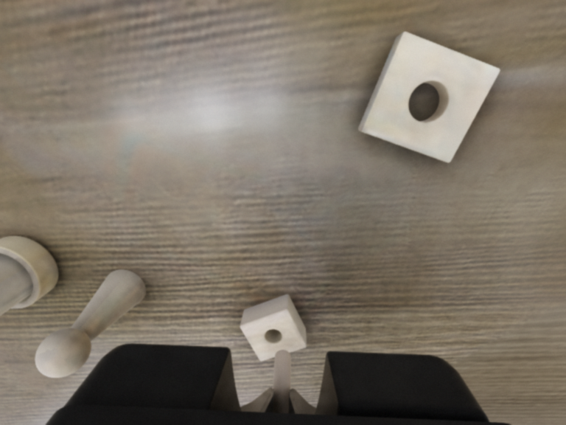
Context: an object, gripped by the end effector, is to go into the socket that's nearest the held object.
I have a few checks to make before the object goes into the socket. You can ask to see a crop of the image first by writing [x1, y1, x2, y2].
[220, 320, 320, 420]
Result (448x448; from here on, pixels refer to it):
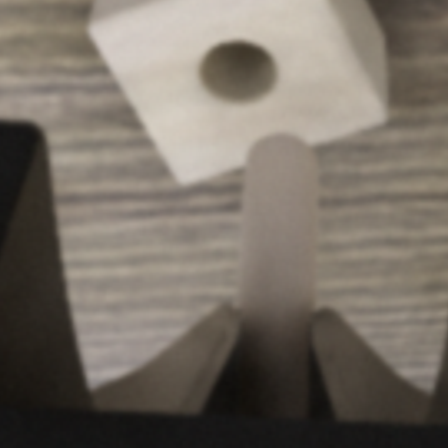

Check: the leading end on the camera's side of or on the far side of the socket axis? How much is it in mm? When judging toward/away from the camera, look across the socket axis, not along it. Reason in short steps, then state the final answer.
Leading end at [281, 158], socket at [238, 74]
Gap along the axis ≈ 8.0 mm
Pushed straight in, it lands at [284, 109]
Its miss has a component of 31.1 px away from the camera
Scale that way ≈ 6.21 px/mm
Offset = 31.1 / 6.21 = 5.0 mm
=> 5.0 mm to the far side
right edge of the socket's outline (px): [277, 77]
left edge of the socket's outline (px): [200, 71]
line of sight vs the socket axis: 43°
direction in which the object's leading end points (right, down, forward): [0.04, -0.35, 0.94]
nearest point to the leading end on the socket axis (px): [234, 123]
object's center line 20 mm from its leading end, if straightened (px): [275, 305]
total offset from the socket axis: 7.9 mm
